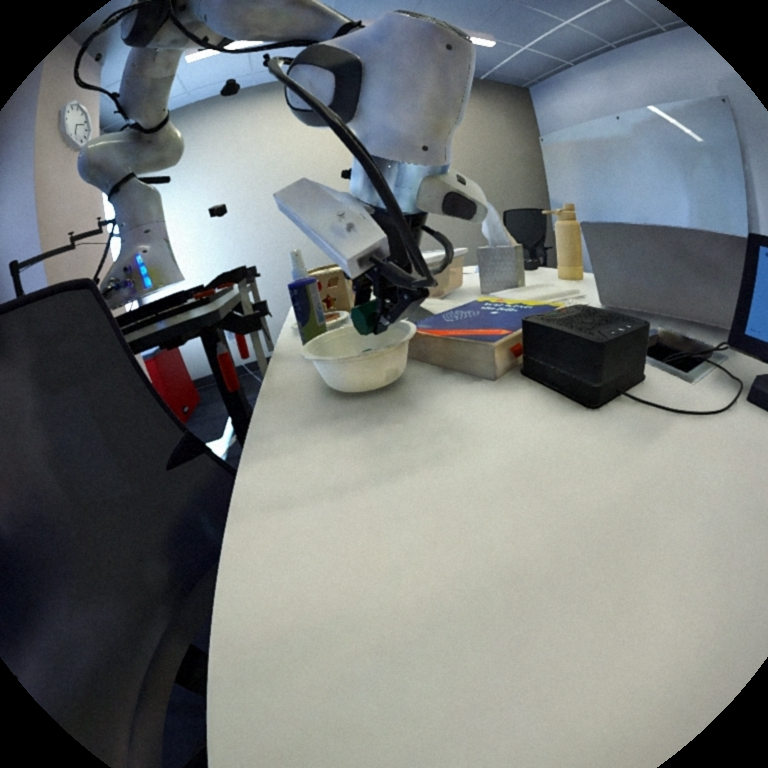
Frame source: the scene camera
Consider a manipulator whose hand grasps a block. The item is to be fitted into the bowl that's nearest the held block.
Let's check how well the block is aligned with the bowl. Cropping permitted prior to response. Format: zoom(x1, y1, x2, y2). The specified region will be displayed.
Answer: zoom(270, 160, 530, 420)
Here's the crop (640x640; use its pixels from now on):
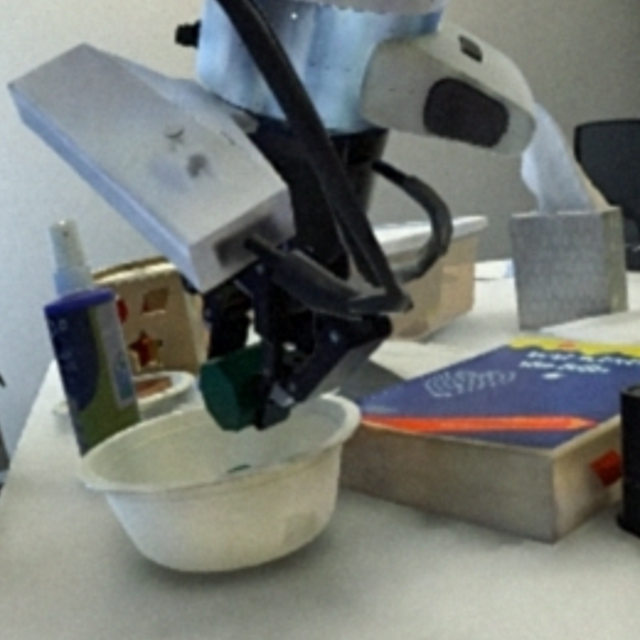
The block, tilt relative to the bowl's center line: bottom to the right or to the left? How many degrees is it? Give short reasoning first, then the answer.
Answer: Bottom at x=259, y=417
30 mm back along its center line: x=243, y=364
If it were straight, that would be at x=249, y=363
The difference has a component of 6.2 px to the left
At about 1.91 px/mm, that's 6.2 / 1.91 = 3.2 mm
Its back end leans asin(3.2 / 30) = 6° that way, so its bottom points to the right
Final answer: 6° right
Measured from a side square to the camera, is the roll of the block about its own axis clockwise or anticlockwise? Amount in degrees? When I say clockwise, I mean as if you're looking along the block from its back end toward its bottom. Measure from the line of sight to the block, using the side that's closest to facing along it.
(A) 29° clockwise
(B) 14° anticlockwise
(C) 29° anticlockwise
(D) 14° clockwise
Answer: C
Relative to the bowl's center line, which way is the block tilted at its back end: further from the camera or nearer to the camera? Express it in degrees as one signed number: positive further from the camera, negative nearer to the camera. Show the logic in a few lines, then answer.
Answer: If it were straight, the block would be seen about 76° from end-on
It's seen about 77° from end-on
Its back end leans 77 - 76 = 1° further from the camera, so its bottom points nearer to the camera
Final answer: 1
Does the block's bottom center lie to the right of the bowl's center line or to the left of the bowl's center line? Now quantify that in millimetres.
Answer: 24.6 mm right
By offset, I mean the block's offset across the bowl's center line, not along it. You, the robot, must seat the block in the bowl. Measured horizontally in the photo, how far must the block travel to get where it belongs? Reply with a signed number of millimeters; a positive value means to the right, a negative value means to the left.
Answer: -24.6 mm
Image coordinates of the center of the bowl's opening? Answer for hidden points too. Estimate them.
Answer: x=216, y=435
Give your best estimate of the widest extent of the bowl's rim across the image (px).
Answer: 260
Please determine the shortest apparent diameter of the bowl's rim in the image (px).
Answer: 69
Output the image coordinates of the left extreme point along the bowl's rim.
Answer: x=89, y=461
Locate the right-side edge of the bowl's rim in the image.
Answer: x=344, y=410
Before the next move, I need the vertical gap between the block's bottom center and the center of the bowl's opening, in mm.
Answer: 4.9
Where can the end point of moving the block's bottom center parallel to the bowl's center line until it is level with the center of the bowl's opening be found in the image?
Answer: x=261, y=426
